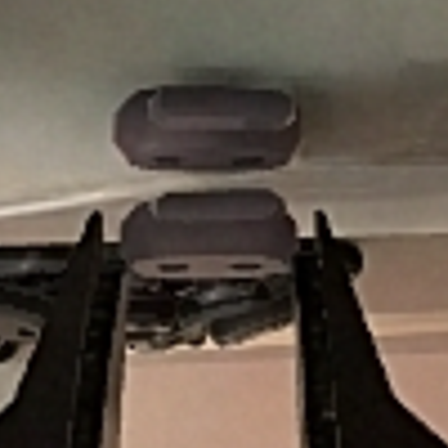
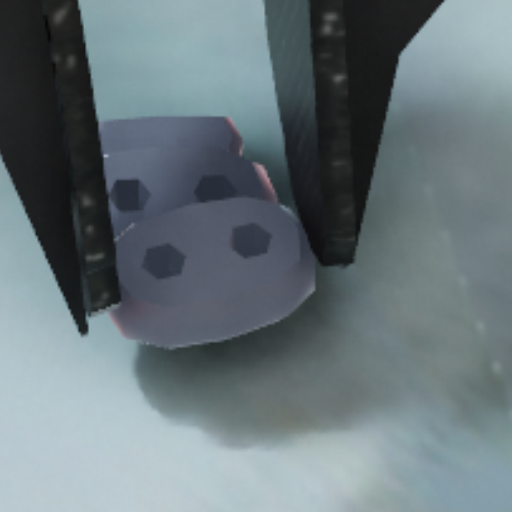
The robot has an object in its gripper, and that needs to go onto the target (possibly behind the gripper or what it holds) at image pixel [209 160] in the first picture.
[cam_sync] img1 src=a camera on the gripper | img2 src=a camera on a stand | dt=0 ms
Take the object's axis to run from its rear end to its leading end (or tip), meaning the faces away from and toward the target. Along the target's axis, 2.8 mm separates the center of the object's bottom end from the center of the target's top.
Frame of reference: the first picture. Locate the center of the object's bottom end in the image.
(208, 210)

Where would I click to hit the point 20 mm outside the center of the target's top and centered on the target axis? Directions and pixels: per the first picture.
(213, 341)

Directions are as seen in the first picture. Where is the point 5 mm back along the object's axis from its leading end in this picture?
(208, 249)

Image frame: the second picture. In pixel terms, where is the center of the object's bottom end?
(208, 293)

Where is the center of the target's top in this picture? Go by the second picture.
(171, 192)

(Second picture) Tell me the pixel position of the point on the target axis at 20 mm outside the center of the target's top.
(174, 80)

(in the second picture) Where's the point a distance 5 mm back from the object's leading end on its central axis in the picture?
(207, 264)

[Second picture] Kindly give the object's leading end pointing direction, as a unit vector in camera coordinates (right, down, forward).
[-0.11, 0.47, 0.87]

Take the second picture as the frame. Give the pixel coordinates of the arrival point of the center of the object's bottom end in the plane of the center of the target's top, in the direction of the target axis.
(207, 307)

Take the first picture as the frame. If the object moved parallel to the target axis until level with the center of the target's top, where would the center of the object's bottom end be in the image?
(208, 187)

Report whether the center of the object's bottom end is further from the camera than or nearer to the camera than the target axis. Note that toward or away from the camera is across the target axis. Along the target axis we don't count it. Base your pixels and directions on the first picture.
further

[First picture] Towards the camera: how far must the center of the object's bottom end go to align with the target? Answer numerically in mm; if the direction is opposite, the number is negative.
14.3

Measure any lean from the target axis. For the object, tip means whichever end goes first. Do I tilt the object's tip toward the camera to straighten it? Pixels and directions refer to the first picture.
Yes.

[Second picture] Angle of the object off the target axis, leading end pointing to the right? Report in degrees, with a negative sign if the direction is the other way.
2

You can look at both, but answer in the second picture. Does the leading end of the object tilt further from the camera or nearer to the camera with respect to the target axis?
nearer
